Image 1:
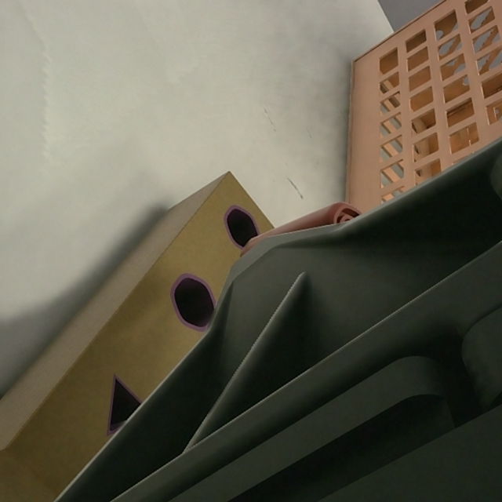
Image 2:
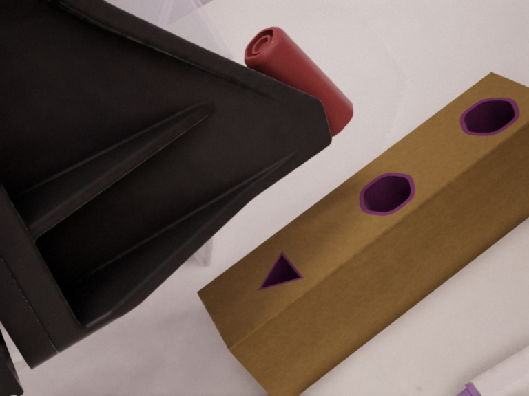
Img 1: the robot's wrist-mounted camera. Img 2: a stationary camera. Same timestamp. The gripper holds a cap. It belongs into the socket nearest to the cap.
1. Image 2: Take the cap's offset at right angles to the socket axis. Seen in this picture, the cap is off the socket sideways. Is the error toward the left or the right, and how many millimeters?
Toward the left, 4 mm
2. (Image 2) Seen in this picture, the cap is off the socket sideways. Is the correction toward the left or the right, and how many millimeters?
Toward the right, 4 mm
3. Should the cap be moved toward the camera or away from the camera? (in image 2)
toward the camera
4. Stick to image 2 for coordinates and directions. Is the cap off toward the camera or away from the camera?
away from the camera
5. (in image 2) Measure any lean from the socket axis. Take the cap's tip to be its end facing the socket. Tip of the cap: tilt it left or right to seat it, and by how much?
Left by 14.0°
